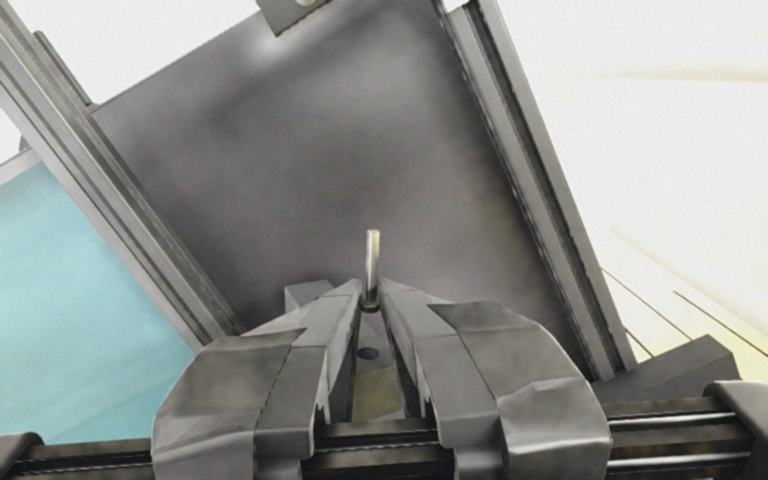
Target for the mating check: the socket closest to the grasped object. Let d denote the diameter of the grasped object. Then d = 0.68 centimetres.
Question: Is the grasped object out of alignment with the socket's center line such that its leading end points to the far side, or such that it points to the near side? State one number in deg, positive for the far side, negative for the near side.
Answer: -1
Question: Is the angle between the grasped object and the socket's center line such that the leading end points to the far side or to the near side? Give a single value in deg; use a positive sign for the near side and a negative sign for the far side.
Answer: 1
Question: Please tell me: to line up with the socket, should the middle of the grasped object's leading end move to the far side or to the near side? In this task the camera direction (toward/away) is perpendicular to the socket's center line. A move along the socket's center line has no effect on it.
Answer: far side
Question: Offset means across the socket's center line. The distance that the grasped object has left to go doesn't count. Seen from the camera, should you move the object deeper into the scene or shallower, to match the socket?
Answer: Deeper
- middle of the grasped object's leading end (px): (370, 309)
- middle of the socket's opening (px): (368, 353)
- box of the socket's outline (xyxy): [356, 347, 379, 359]
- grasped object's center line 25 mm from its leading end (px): (372, 242)
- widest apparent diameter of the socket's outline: 23 px
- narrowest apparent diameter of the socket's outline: 13 px
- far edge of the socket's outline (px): (368, 347)
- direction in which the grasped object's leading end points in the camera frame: [-0.03, 0.95, 0.32]
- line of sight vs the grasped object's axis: 63°
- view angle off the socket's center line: 57°
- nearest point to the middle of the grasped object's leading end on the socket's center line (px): (369, 302)
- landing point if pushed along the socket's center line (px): (368, 361)
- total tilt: 1°
